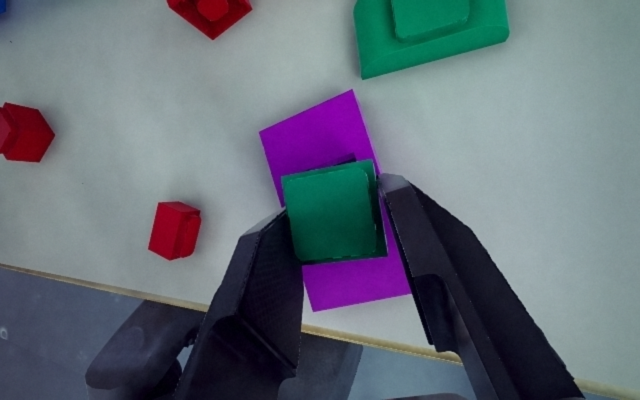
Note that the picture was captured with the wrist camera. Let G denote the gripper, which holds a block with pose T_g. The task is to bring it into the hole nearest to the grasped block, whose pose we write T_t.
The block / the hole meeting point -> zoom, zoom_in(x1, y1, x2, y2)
zoom_in(210, 80, 440, 310)
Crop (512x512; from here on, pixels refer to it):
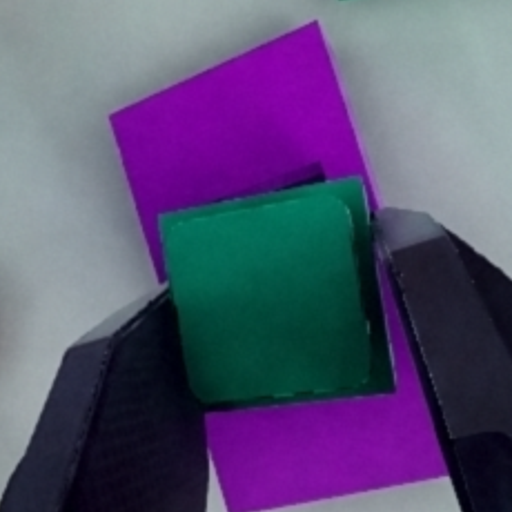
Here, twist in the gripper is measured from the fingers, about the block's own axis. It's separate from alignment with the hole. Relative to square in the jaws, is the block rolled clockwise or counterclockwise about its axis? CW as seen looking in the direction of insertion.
clockwise
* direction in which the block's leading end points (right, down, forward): [0.24, -0.01, 0.97]
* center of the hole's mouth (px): (270, 262)
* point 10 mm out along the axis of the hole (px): (255, 263)
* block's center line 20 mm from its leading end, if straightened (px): (258, 303)
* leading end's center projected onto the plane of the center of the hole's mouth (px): (307, 287)
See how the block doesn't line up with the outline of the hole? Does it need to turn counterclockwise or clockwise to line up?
counterclockwise
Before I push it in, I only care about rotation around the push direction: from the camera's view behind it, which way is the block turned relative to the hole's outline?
Clockwise
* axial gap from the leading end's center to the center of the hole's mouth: 14 mm
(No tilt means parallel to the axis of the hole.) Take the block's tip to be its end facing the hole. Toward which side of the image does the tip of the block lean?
Left
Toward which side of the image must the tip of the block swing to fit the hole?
Right
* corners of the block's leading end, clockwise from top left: (195, 222), (365, 190), (394, 369), (222, 389)
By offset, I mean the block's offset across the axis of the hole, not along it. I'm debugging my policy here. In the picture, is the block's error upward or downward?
Downward
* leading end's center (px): (291, 292)
